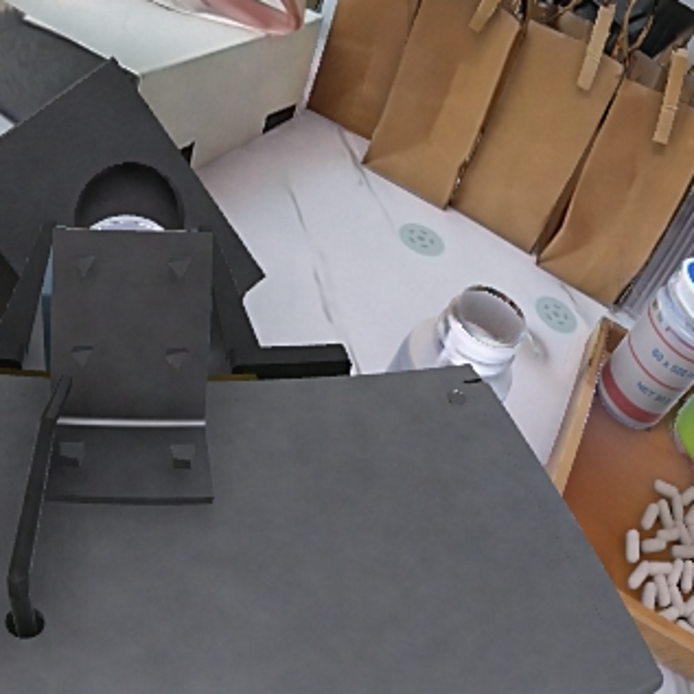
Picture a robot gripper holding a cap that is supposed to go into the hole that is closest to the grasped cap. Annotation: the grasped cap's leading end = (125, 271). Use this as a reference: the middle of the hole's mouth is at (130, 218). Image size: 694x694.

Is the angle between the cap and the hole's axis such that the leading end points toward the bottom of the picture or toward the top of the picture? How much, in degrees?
Up, 1.7°

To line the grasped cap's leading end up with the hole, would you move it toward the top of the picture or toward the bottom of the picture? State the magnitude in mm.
Up, 15.5 mm

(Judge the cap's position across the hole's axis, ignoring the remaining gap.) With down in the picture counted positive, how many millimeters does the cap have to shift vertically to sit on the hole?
-15.5 mm

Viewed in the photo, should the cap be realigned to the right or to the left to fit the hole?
Right

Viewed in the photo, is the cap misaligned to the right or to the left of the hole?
Left

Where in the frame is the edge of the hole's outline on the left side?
(74, 220)

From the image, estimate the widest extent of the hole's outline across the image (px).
113 px

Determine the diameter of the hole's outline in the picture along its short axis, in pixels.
109 px

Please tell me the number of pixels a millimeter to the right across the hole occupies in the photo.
2.8

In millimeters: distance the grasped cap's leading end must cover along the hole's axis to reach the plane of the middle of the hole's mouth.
Unclear when looking along the axis: probably 0 to 21 mm. A look from the side would settle it.

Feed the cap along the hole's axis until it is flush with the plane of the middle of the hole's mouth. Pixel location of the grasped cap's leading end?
(116, 262)

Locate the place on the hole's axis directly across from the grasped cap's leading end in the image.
(141, 225)
